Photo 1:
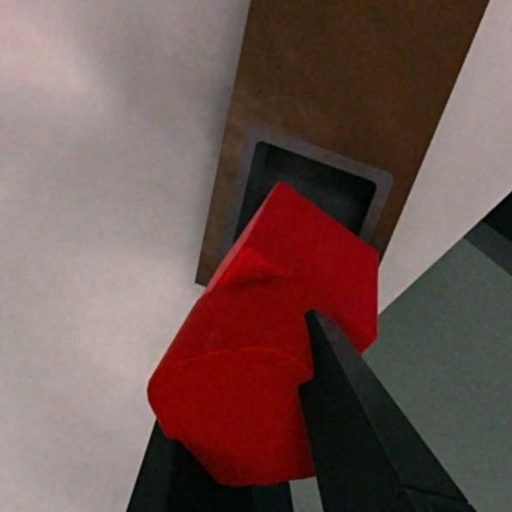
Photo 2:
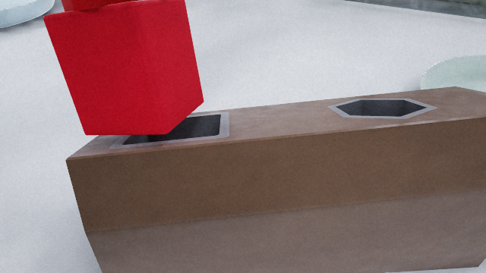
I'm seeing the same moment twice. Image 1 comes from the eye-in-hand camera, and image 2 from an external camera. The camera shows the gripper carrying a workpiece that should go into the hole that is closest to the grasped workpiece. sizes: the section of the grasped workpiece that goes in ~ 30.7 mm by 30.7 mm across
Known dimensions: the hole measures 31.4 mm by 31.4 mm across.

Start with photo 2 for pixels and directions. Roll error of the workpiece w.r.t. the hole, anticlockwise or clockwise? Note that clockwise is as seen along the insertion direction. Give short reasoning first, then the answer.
Across its leading end, its midline runs from [112, 118] to [188, 116]
Matched to the hole, that would run from [105, 123] to [192, 110]
So it's rolled about 19° clockwise
So: Clockwise
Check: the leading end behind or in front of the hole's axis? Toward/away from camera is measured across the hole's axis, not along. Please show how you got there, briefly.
Photo 2: leading end at [149, 117], hole at [177, 127]
Photo 1: leading end at [295, 261], hole at [299, 220]
Let g be the gap along the axis, d the offset away from photo 2's camera, and s the offset to the right in photo 2
s ≈ -9.2 mm
In photo 2 it looks 5.0 mm out along the axis: 0.97 g + 0.24 d + 0.01 s = 5.0
In photo 1 it looks 5.8 mm across the axis (right is positive): -0.84 d - 0.54 s = 5.8
Solving: g = 5.5 mm, d = -1.0 mm
So: In front
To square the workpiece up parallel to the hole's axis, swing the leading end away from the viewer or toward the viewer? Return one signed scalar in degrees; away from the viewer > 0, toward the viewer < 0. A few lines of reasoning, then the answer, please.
If it were straight, the workpiece would be seen about 79° from end-on
It's seen about 73° from end-on
Its back end leans 79 - 73 = 6° toward the viewer, so its leading end points away from the viewer
So: -6
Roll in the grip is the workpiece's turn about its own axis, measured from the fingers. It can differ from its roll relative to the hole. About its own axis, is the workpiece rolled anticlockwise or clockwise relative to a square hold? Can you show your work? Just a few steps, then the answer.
Across its leading end, its midline runs from [112, 118] to [188, 116]
Square in the fingers, that would run from [124, 112] to [178, 122]
So it's rolled about 21° anticlockwise
So: Anticlockwise
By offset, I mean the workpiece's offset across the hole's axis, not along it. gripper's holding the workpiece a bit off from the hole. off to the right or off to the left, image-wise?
to the left
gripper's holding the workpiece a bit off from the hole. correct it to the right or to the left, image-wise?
to the right
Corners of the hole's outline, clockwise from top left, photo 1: [257, 139], [378, 183], [337, 292], [230, 252]
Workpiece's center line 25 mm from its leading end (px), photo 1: [279, 313]
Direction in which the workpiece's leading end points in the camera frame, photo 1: [0.13, -0.55, 0.83]
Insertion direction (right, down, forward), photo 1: [0.23, -0.47, 0.85]
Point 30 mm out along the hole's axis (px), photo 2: [164, 42]
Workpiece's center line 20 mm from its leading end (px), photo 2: [133, 60]
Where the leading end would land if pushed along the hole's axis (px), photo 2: [151, 132]
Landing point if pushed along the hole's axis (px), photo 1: [300, 254]
